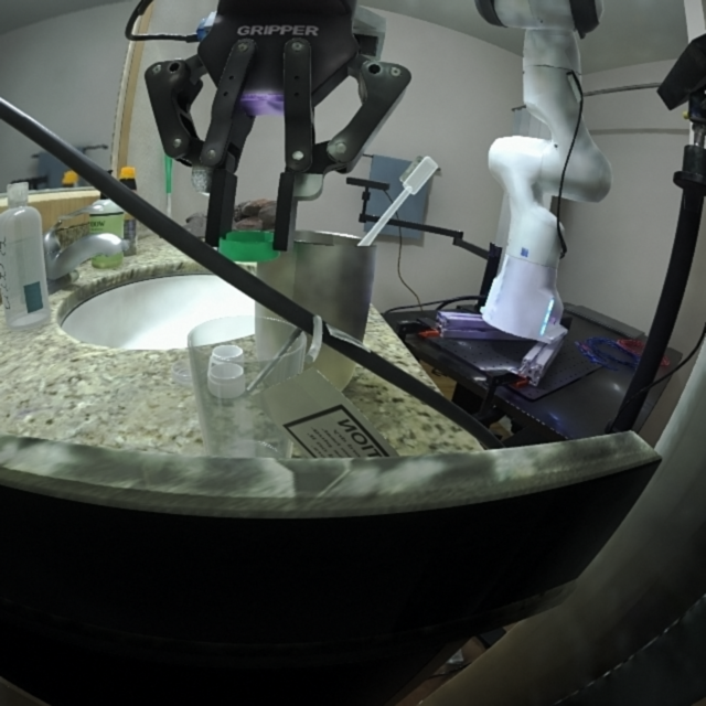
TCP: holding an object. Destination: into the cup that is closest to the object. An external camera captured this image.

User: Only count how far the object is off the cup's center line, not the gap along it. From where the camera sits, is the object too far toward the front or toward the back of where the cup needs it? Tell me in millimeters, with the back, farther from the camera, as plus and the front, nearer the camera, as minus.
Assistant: +31.0 mm
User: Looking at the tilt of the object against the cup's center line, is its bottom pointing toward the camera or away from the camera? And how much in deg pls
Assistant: 5° away
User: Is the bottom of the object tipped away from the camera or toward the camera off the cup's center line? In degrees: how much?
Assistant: 5° away
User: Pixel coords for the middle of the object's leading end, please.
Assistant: [249, 254]
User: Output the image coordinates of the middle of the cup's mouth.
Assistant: [246, 335]
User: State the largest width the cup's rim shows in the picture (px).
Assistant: 112
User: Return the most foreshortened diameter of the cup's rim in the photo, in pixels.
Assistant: 43
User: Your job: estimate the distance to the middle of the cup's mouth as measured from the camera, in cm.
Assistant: 16.1 cm
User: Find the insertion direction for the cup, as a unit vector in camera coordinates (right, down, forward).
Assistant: [-0.13, 0.91, 0.40]
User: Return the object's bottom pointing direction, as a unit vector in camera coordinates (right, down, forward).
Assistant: [-0.12, 0.87, 0.48]
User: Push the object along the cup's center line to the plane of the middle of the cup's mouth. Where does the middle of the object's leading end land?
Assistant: [246, 312]
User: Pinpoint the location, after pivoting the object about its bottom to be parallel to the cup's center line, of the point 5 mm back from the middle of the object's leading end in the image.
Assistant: [250, 244]
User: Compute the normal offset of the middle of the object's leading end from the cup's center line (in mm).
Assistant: 31.0
